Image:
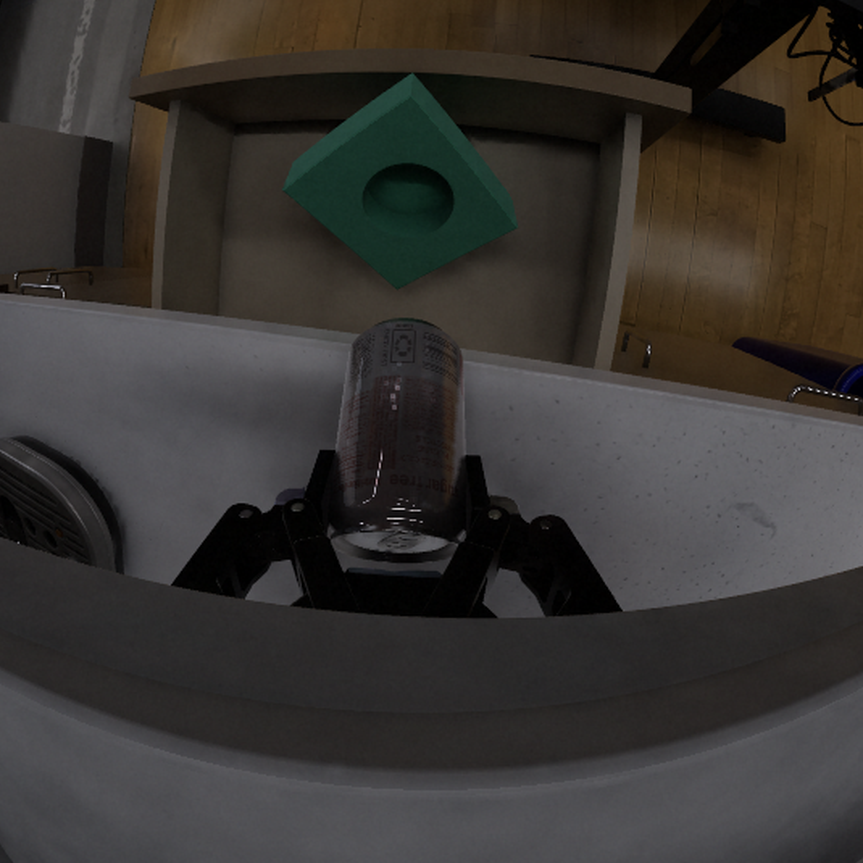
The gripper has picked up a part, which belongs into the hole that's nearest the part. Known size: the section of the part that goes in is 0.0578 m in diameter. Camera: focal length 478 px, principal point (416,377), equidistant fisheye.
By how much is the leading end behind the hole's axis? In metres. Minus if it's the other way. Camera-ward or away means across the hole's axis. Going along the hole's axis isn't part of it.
0.0151

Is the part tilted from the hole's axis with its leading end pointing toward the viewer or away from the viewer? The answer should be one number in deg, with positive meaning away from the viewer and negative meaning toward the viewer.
1

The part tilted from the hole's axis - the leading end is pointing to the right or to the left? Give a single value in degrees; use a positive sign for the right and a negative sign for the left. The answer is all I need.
1
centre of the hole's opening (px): (408,202)
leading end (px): (406,346)
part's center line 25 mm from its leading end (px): (404,387)
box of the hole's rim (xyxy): [362, 163, 454, 236]
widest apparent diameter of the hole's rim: 92 px
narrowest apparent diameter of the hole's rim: 73 px
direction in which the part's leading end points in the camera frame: [0.03, -0.82, 0.57]
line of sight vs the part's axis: 52°
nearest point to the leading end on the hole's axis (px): (401,327)
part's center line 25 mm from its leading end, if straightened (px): (405,387)
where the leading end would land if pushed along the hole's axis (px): (411,220)
